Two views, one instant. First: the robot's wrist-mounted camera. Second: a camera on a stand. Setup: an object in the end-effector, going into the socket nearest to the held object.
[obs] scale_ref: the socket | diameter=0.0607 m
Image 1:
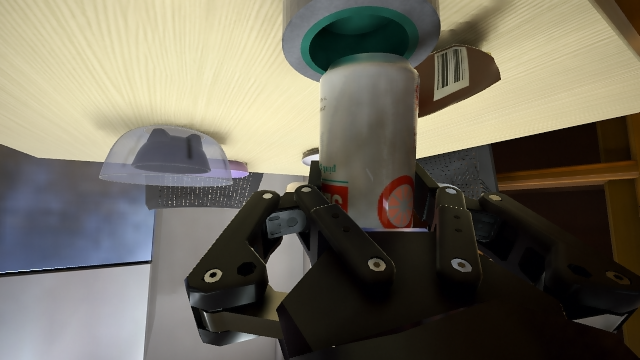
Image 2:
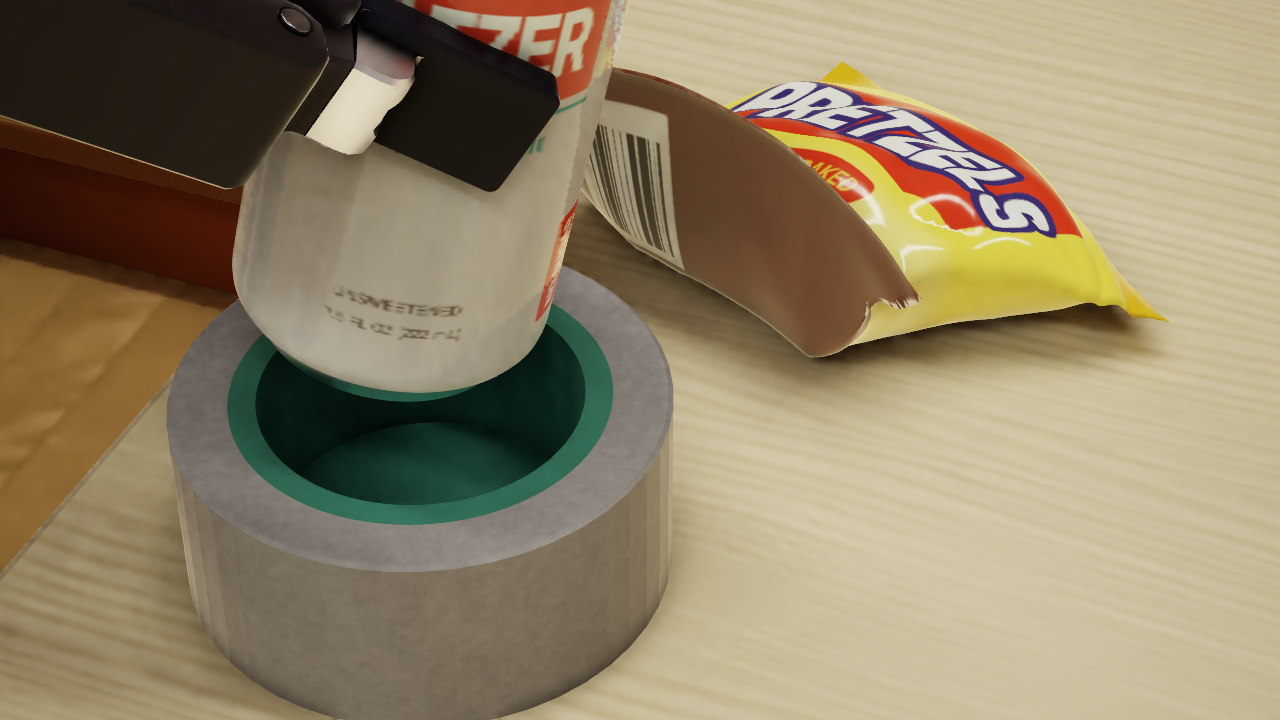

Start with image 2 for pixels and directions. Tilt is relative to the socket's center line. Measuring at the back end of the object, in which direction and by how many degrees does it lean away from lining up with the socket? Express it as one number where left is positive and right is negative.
-13°
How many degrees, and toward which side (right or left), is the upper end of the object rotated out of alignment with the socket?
13° to the right
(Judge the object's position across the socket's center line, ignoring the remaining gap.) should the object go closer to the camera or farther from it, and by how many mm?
closer to the camera, 5 mm
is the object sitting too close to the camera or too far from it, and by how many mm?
too far from the camera, 5 mm
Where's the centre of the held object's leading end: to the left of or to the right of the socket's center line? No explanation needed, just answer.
Left
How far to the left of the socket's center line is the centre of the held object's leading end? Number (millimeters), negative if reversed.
6
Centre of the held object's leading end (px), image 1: (368, 67)
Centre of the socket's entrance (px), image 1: (357, 51)
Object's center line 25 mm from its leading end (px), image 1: (367, 110)
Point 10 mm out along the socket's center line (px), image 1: (358, 66)
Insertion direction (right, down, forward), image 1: [0.00, -0.99, 0.11]
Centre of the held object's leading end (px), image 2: (383, 320)
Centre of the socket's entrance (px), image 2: (420, 393)
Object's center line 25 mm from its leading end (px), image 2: (406, 211)
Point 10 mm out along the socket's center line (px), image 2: (418, 351)
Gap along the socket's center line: 14 mm
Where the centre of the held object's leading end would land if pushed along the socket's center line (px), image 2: (388, 377)
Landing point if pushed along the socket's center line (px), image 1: (367, 45)
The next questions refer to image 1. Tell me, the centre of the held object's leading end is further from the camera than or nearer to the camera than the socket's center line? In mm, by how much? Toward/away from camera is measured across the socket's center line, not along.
5 mm nearer
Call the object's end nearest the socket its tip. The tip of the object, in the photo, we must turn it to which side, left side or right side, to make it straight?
left
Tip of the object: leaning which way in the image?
Right
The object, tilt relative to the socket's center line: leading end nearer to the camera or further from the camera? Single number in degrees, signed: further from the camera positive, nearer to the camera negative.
-12
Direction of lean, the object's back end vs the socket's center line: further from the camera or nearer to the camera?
Further
